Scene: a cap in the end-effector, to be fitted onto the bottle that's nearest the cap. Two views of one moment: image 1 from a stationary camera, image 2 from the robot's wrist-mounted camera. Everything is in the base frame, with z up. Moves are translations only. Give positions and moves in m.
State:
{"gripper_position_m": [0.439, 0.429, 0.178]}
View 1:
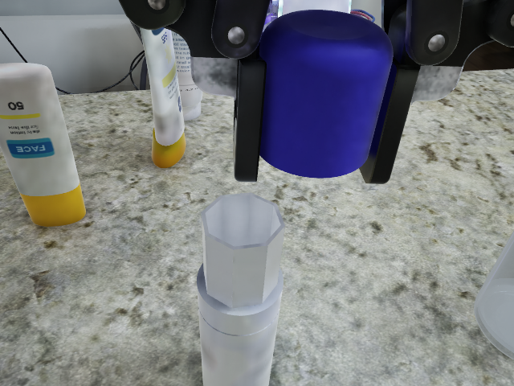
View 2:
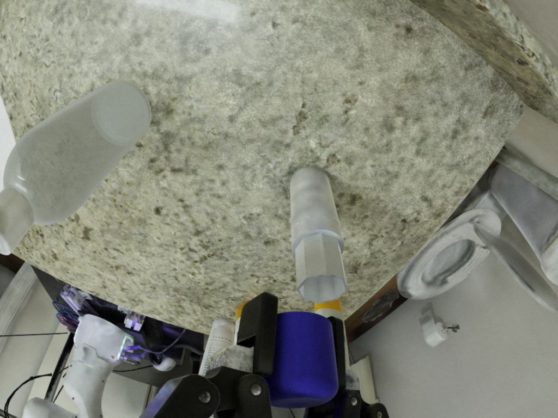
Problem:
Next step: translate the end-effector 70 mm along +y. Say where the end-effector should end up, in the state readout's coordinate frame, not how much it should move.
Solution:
[0.439, 0.499, 0.178]
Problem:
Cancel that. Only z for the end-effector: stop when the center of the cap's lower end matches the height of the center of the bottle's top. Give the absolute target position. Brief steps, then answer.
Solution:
Now at [0.439, 0.429, 0.178]
Move by [0.000, 0.000, -0.032]
x: 0.439 + 0.000 = 0.439
y: 0.429 + 0.000 = 0.429
z: 0.178 - 0.032 = 0.146
Final answer: [0.439, 0.429, 0.146]
